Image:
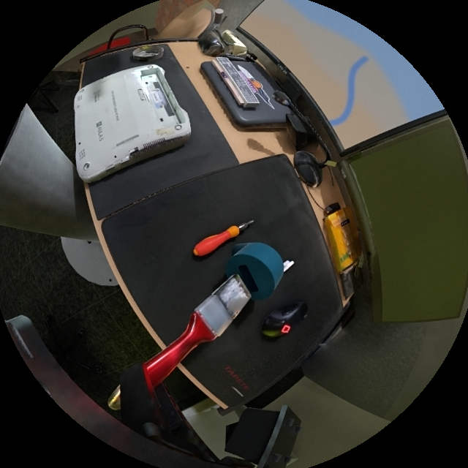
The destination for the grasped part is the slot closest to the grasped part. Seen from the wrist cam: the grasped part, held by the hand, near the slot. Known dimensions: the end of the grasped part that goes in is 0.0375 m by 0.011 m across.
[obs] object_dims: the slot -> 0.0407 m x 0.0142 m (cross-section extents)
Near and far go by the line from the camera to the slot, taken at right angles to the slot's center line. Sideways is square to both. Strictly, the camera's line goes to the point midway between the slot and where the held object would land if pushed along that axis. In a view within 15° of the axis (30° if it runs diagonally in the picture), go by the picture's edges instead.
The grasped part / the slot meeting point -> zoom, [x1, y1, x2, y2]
[150, 210, 290, 350]
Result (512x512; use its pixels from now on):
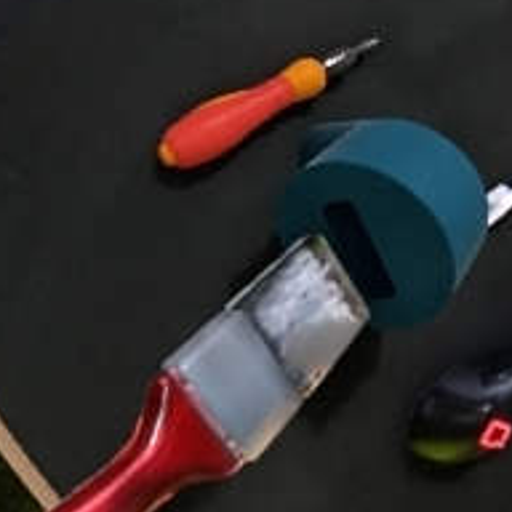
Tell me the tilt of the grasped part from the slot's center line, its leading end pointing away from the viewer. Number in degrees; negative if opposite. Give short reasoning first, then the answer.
If it were straight, the grasped part would be seen about 48° from end-on
It's seen about 47° from end-on
Its back end leans 48 - 47 = 1° toward the viewer, so its leading end points away from the viewer
=> +1
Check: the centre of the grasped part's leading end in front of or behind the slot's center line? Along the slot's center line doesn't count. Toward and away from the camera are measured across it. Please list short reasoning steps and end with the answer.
Leading end at [339, 275], slot at [359, 252]
Gap along the axis ≈ 5.9 mm
Pushed straight in, it lands at [347, 266]
Its miss has a component of 19.1 px away from the viewer
Scale that way ≈ 1.96 px/mm
Offset = 19.1 / 1.96 = 9.7 mm
=> Behind
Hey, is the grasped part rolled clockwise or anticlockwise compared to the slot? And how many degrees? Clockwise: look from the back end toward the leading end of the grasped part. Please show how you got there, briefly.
Across its leading end, its midline runs from [313, 233] to [363, 315]
Matched to the slot, that would run from [317, 232] to [359, 316]
So it's rolled about 6° anticlockwise
=> 6° anticlockwise
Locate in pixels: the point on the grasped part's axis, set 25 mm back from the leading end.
[301, 317]
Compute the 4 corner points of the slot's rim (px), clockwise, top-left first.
[319, 205], [350, 198], [399, 297], [367, 300]
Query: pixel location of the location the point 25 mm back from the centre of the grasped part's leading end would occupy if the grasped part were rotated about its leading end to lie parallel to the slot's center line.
[300, 318]
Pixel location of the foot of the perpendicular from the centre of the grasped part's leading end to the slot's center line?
[351, 261]
